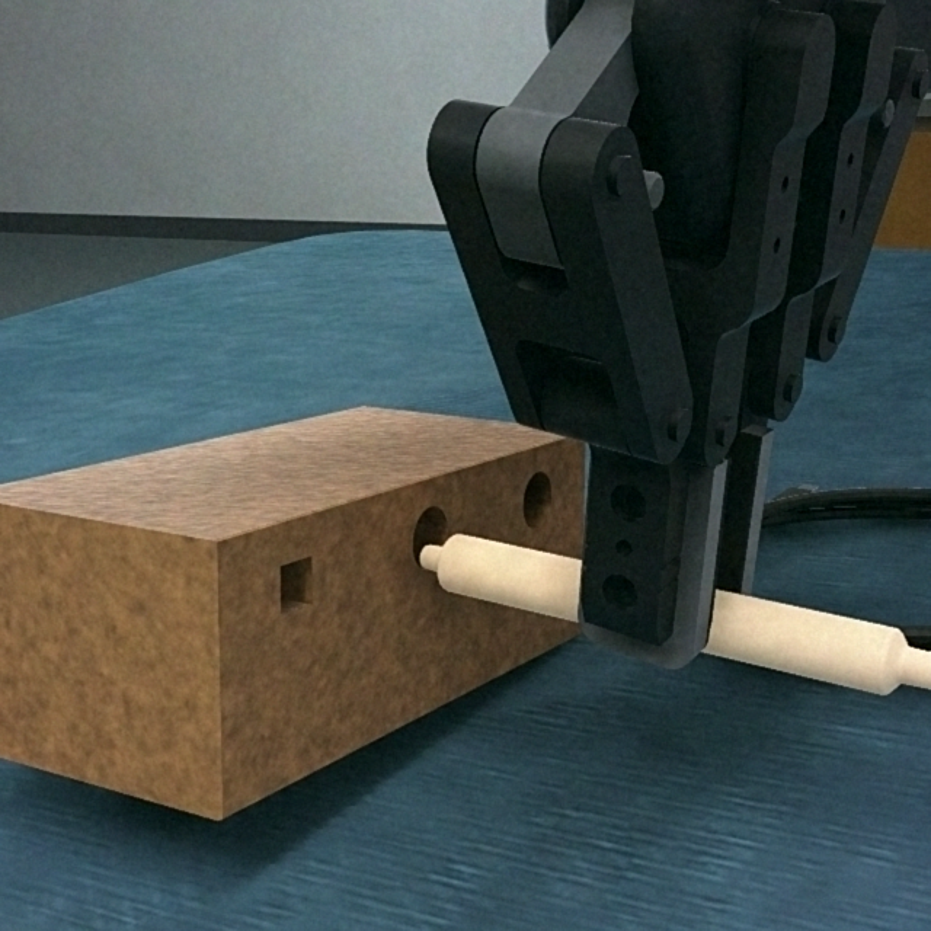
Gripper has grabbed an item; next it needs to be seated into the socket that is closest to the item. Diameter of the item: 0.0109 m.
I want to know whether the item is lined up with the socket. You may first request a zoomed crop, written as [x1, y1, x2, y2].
[370, 370, 700, 700]
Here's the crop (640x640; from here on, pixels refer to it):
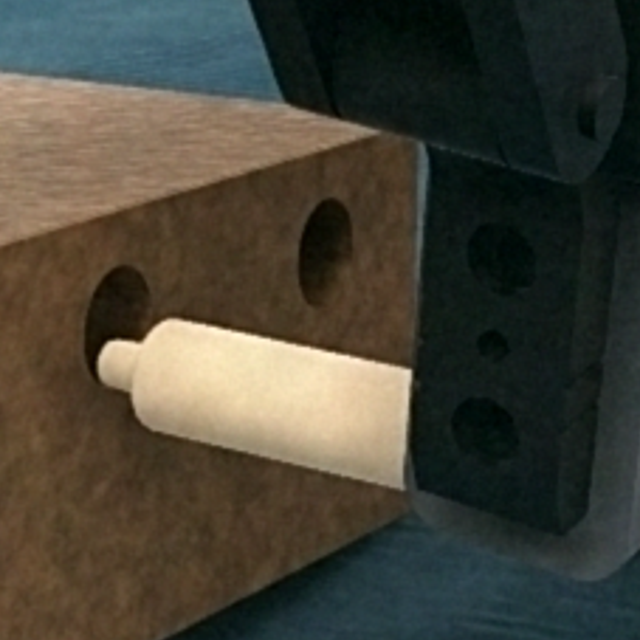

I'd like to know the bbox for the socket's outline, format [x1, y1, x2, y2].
[83, 264, 152, 389]

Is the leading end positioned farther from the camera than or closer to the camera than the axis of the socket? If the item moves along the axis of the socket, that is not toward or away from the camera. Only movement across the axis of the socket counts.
closer

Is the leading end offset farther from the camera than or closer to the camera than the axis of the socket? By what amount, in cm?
closer, 0.6 cm

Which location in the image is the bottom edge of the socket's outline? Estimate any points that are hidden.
[108, 389]

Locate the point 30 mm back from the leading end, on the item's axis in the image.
[371, 421]

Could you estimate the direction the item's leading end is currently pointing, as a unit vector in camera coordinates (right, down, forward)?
[-0.84, -0.16, 0.52]

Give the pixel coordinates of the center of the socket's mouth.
[118, 327]

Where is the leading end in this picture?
[106, 361]

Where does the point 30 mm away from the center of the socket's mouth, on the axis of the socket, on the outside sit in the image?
[381, 368]

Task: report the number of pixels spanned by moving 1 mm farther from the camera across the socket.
5.3

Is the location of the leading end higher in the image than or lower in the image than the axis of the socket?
lower

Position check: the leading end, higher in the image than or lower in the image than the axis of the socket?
lower

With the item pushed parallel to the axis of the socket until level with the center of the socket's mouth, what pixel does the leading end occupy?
[83, 357]

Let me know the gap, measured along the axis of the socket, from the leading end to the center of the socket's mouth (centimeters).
0.3 cm
